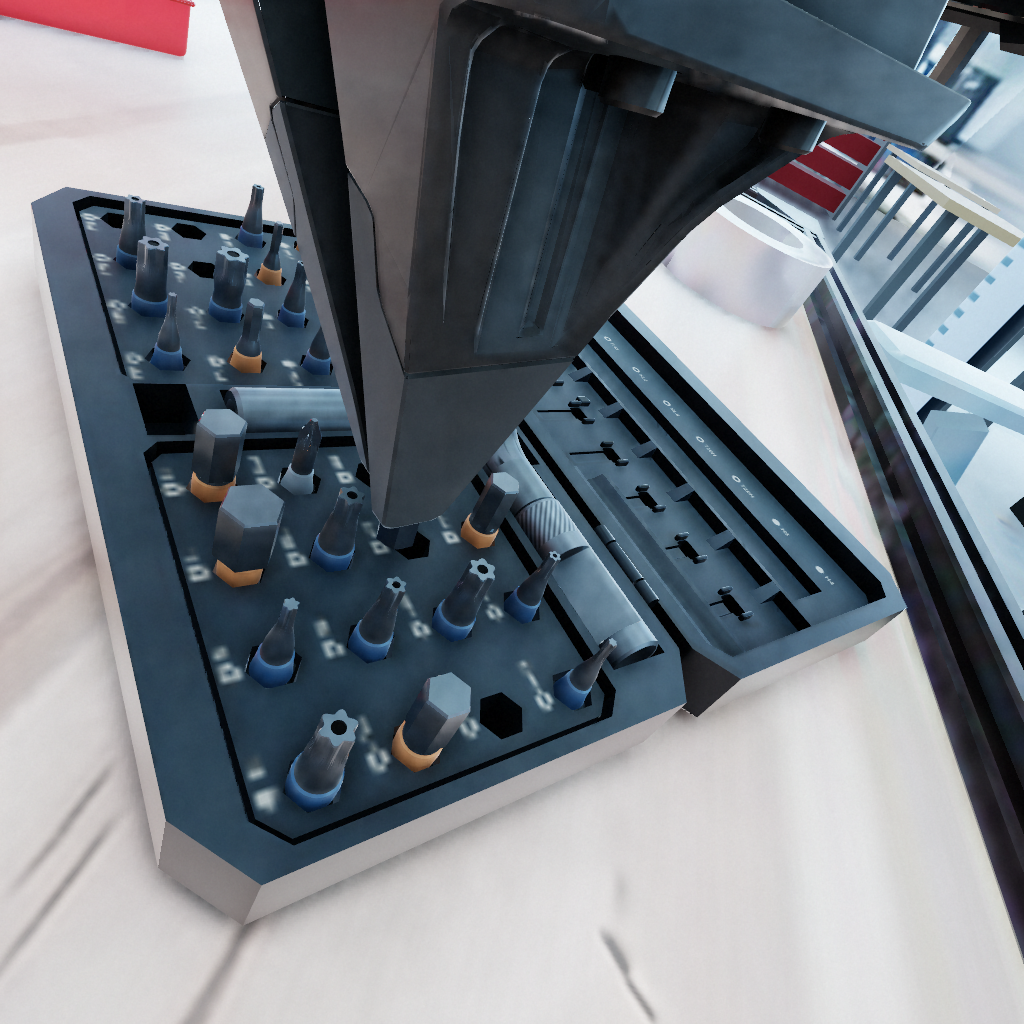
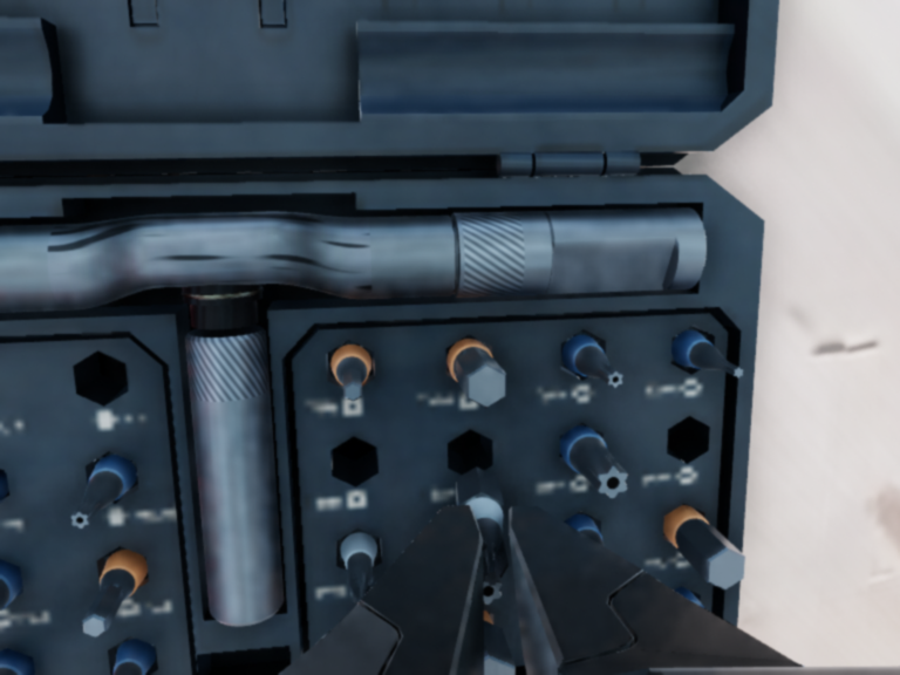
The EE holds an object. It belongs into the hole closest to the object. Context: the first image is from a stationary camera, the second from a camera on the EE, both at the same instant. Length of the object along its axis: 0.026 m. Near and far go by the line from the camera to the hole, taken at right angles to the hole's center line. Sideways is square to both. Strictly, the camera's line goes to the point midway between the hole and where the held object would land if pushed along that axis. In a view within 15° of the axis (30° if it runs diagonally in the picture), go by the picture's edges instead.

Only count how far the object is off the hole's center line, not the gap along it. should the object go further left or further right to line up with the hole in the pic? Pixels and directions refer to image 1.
further right

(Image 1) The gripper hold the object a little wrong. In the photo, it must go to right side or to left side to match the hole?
Right side

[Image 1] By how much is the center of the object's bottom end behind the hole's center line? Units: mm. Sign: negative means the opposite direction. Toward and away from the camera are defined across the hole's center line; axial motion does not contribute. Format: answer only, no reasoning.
-3.1

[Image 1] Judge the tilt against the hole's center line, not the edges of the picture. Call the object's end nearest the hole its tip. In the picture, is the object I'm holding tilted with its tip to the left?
No

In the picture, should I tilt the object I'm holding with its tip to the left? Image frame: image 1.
Yes
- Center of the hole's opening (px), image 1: (410, 543)
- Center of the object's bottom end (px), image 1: (394, 537)
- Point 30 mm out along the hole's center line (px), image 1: (467, 417)
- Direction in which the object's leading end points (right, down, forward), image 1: [-0.31, 0.74, 0.59]
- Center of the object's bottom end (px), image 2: (476, 487)
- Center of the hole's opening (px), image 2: (470, 454)
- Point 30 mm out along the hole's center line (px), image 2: (512, 543)
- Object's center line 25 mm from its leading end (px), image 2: (491, 576)
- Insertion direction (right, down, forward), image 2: [-0.14, -0.20, 0.97]
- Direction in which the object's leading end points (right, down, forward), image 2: [-0.04, -0.24, 0.97]
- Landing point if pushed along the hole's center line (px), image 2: (473, 480)
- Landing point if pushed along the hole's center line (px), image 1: (390, 548)
